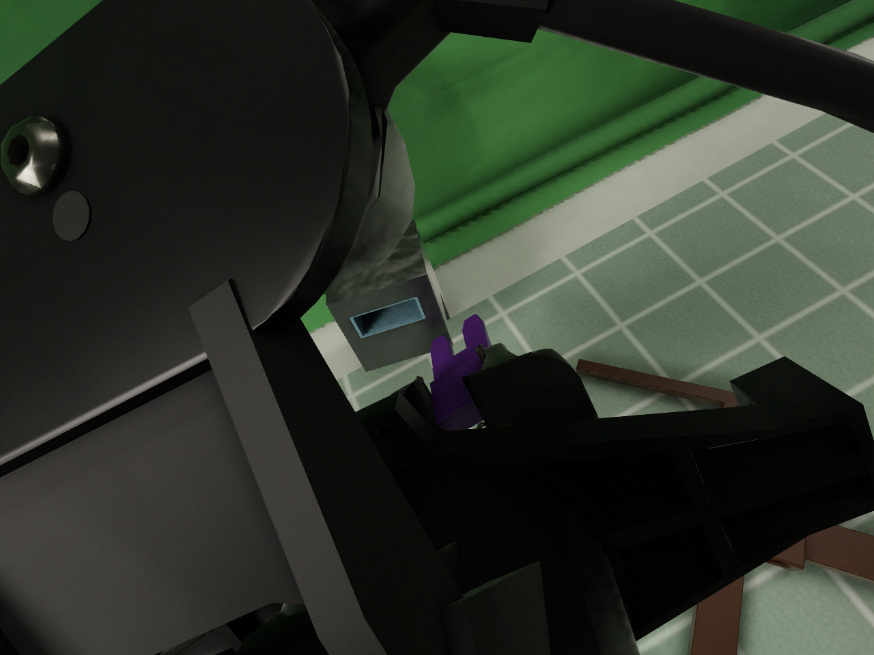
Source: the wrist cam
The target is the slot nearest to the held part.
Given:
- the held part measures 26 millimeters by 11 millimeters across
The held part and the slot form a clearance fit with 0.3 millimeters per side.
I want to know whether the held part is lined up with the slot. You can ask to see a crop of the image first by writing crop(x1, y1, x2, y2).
crop(290, 210, 580, 500)
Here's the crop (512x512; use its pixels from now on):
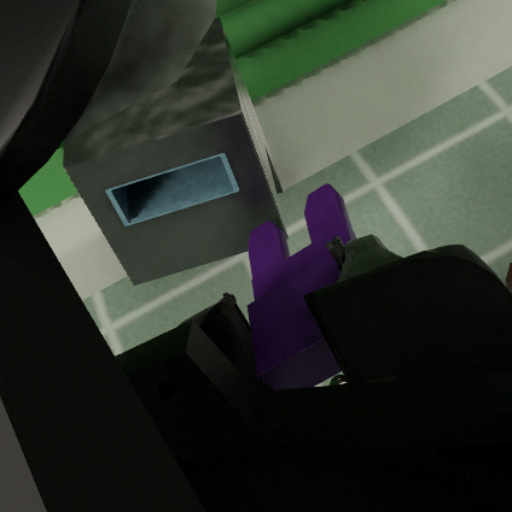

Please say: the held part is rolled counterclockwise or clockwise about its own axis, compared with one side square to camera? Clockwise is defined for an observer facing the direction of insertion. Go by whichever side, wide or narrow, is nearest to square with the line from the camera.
Counterclockwise

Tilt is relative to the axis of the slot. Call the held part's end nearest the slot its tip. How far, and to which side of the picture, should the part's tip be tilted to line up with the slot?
1.9° to the left

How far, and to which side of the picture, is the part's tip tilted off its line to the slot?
1.9° to the right

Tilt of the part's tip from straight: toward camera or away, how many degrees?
Away, 4.4°

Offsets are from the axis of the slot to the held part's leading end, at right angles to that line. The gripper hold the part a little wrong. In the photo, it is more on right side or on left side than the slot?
Right side

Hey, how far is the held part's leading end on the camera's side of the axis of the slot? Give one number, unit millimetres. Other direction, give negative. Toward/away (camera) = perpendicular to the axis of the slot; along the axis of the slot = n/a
-9.8

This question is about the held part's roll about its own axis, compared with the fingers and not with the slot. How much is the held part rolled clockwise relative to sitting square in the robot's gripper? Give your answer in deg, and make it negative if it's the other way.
-8.5

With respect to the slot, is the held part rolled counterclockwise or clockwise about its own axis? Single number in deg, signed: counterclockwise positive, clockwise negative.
20.3

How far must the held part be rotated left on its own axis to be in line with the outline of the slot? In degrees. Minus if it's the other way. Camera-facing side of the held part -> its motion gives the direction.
-20.3
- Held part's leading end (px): (291, 210)
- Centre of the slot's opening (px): (173, 190)
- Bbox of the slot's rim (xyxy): [110, 155, 234, 223]
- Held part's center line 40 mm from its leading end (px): (319, 333)
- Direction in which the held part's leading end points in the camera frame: [-0.11, -0.62, 0.77]
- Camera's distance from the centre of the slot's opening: 19.8 cm
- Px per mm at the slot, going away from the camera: 3.2
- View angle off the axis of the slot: 41.7°
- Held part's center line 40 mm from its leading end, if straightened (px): (327, 342)
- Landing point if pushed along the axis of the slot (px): (288, 198)
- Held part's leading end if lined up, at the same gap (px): (174, 202)
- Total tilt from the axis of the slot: 4.8°
